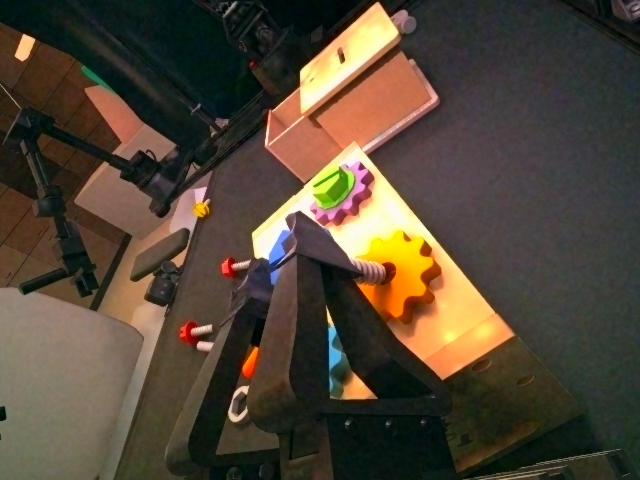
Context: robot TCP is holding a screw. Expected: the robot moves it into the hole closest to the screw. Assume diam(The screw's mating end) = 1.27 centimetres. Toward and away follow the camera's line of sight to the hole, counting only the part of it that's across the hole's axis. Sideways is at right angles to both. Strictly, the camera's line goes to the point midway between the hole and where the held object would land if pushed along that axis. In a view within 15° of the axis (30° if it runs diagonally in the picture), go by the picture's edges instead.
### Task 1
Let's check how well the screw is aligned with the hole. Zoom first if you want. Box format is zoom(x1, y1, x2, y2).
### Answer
zoom(320, 240, 420, 340)
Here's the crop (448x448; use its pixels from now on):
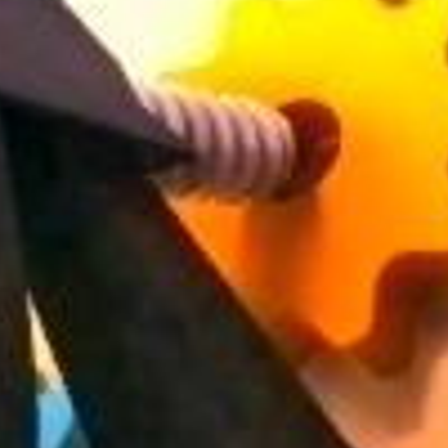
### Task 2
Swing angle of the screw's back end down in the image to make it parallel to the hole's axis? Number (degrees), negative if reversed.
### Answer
-20
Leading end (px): (261, 151)
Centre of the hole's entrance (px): (290, 149)
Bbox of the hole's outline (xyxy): [241, 98, 340, 201]
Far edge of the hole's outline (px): (258, 122)
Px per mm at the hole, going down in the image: 8.5
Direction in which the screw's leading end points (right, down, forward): [0.75, 0.17, 0.64]
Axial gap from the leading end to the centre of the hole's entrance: 3.9 mm
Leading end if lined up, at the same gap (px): (272, 133)
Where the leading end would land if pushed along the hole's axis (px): (279, 167)
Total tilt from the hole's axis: 22 degrees
